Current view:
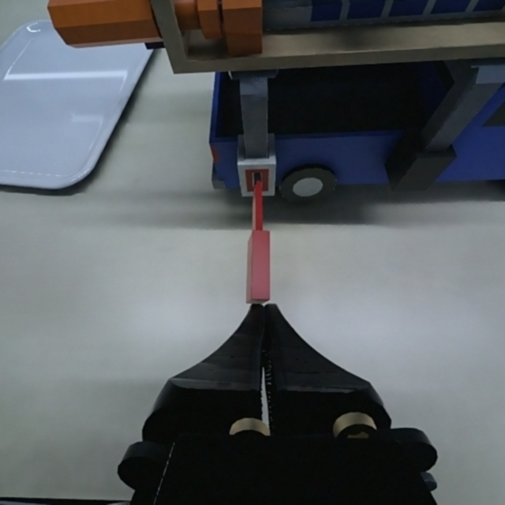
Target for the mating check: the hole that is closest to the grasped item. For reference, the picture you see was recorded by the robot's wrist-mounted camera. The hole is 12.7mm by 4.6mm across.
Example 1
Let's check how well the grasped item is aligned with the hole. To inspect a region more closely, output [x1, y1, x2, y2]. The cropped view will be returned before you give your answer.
[190, 140, 290, 240]
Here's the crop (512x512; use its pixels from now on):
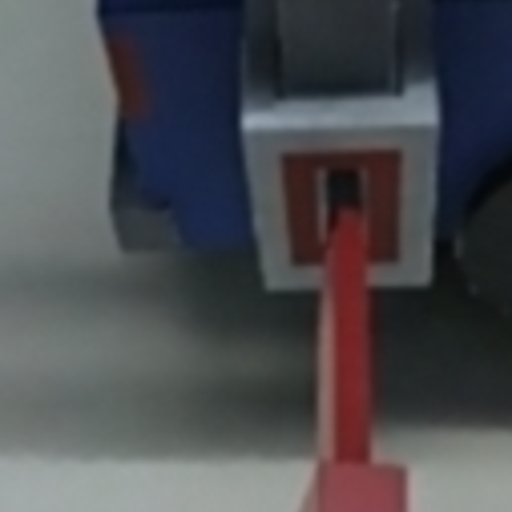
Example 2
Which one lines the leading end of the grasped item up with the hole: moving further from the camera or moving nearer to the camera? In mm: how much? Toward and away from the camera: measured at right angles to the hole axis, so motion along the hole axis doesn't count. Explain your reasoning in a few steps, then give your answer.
Leading end at [344, 221], hole at [343, 210]
Gap along the axis ≈ 3.8 mm
Pushed straight in, it lands at [344, 196]
Its miss has a component of 14.2 px nearer to the camera
Scale that way ≈ 5.45 px/mm
Offset = 14.2 / 5.45 = 2.6 mm
So: Further, 2.6 mm
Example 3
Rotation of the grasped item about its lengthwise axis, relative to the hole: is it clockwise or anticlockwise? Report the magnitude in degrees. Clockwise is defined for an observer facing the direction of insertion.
Clockwise, 12°
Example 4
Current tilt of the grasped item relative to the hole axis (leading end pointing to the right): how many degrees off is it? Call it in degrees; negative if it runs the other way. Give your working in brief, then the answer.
Leading end at [344, 221]
30 mm back along its center line: [340, 453]
If it were straight, that would be at [345, 444]
The difference has a component of 5.7 px to the left
At about 9.05 px/mm, that's 5.7 / 9.05 = 0.6 mm
Its rear end leans asin(0.6 / 30) = 1° that way, so its leading end points to the right
So: 1
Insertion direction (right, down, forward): [0.00, -0.92, 0.39]
